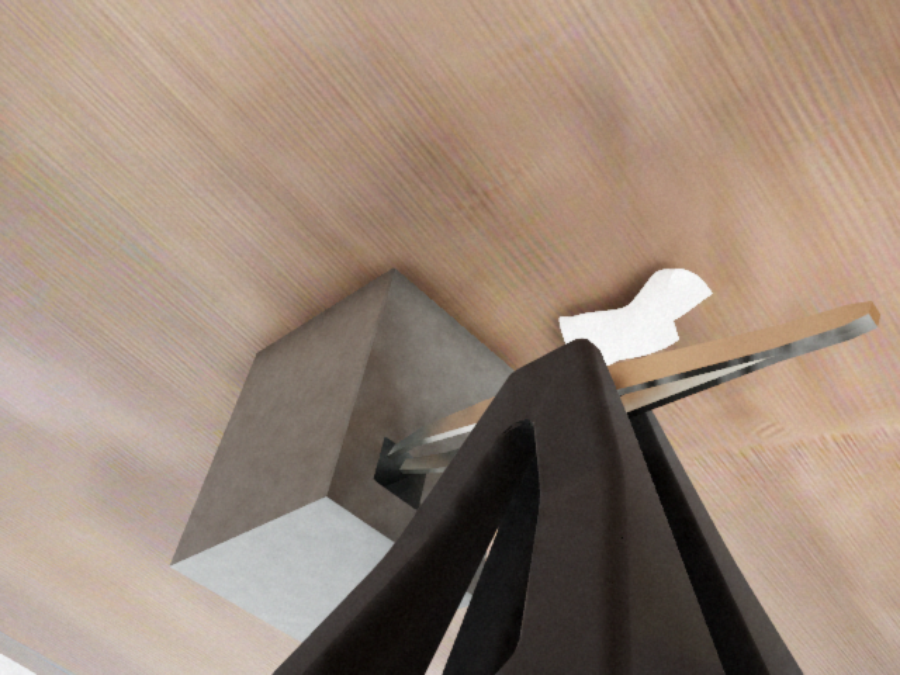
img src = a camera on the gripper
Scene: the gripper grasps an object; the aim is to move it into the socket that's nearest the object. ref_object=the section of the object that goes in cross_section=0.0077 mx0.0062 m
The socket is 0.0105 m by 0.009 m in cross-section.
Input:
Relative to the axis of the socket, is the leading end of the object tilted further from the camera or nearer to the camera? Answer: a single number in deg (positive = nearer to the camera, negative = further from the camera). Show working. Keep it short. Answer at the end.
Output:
Leading end at x=398, y=459
50 mm back along its center line: x=638, y=385
If it were straight, that would be at x=646, y=347
The difference has a component of 20.2 px nearer to the camera
At about 3.38 px/mm, that's 20.2 / 3.38 = 6.0 mm
Its tail end leans asin(6.0 / 50) = 7° that way, so its leading end points further from the camera
Answer: -7

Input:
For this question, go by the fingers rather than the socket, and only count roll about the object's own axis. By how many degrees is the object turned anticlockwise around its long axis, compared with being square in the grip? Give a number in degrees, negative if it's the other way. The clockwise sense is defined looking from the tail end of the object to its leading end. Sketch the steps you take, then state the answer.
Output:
Across its leading end, its midline runs from x=389, y=449 to x=407, y=469
Square in the fingers, that would run from x=388, y=452 to x=408, y=466
So it's rolled about 13° clockwise
Answer: -13

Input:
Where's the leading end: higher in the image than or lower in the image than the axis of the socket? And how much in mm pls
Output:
2.3 mm higher

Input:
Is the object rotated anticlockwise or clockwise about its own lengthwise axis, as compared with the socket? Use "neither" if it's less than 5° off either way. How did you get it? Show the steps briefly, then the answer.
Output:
Across its leading end, its midline runs from x=389, y=449 to x=407, y=469
Matched to the socket, that would run from x=388, y=452 to x=408, y=466
So it's rolled about 14° clockwise
Answer: clockwise

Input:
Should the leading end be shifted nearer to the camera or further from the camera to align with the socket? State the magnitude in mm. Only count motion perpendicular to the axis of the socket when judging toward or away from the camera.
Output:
0.8 mm further

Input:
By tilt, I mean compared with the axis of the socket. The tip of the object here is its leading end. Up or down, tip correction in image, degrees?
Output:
Down 5°

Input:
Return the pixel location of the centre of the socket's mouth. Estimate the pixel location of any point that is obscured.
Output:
x=401, y=473

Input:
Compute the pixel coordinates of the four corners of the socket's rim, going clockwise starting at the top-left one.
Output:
x=384, y=435, x=427, y=467, x=417, y=511, x=373, y=479

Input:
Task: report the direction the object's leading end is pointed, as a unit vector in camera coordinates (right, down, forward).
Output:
[-0.67, 0.28, 0.69]

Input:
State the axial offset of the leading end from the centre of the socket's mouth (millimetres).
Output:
1.4

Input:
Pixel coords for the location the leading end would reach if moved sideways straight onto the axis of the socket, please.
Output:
x=406, y=471

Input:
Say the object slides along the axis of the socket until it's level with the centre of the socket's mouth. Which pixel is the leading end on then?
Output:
x=392, y=462
